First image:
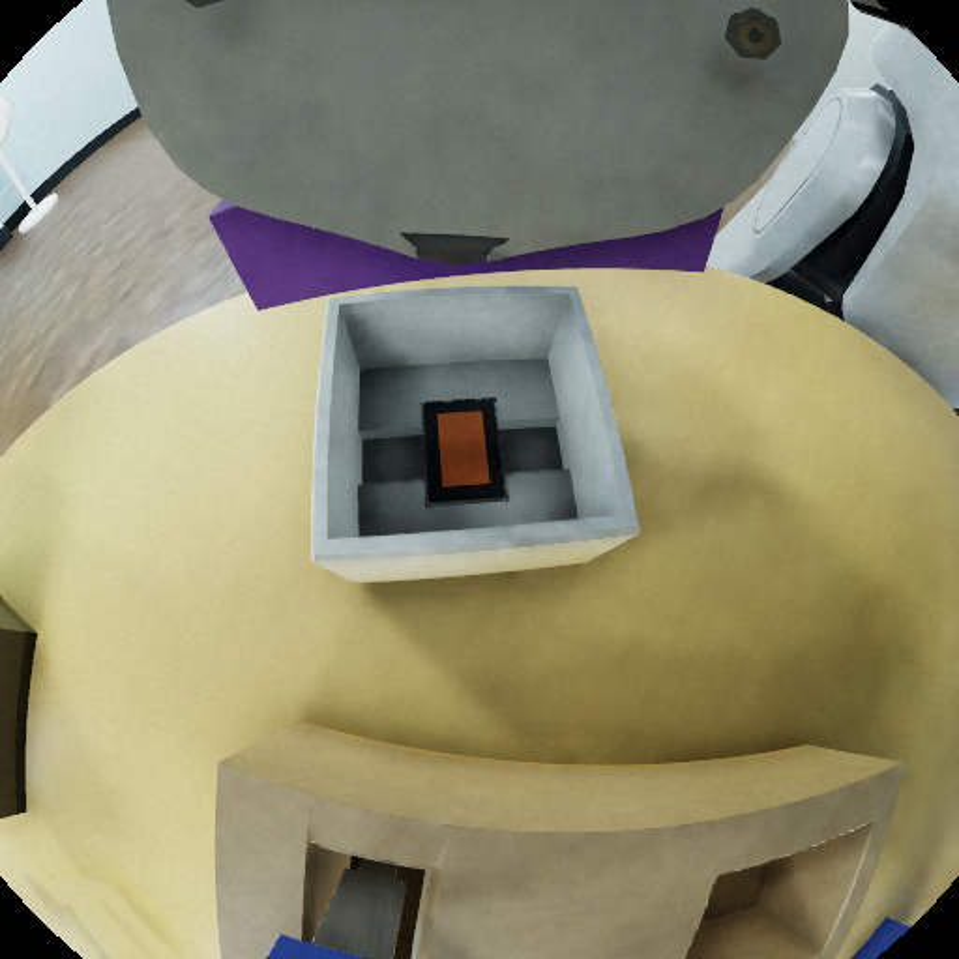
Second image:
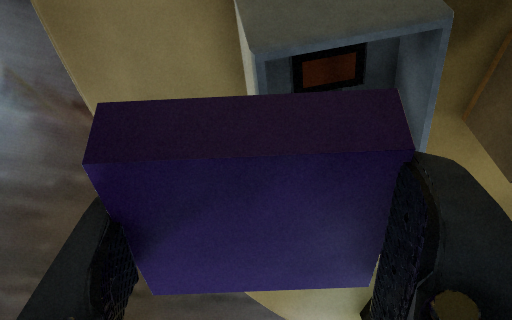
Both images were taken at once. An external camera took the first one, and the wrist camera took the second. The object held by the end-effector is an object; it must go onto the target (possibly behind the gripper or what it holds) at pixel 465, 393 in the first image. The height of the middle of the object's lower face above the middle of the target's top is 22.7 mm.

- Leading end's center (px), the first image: (470, 184)
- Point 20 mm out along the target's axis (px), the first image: (469, 323)
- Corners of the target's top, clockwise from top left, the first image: (326, 295), (579, 283), (643, 530), (308, 559)
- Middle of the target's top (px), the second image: (351, 114)
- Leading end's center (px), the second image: (253, 182)
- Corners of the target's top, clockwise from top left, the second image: (251, 53), (456, 14), (425, 160), (269, 192)
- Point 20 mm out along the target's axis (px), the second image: (372, 158)
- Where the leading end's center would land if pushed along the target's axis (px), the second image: (241, 128)
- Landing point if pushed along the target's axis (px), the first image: (466, 266)
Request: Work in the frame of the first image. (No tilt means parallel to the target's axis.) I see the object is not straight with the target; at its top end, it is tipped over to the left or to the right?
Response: It is tipped to the left.
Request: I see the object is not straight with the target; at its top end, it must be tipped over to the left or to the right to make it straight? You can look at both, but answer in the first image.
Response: It must be tipped to the right.
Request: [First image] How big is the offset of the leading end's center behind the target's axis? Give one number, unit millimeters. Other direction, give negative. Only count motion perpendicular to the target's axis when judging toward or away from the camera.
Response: 35
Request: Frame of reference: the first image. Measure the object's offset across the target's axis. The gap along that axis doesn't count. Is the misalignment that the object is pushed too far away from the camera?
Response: Yes
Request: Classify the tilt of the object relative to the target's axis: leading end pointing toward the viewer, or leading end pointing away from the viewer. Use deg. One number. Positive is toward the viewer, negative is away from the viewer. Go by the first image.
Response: 8
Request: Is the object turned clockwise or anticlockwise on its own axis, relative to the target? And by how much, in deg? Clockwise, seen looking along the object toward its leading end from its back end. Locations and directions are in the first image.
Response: 3 degrees clockwise
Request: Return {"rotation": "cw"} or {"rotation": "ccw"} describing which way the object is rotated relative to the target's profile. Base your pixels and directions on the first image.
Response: {"rotation": "cw"}
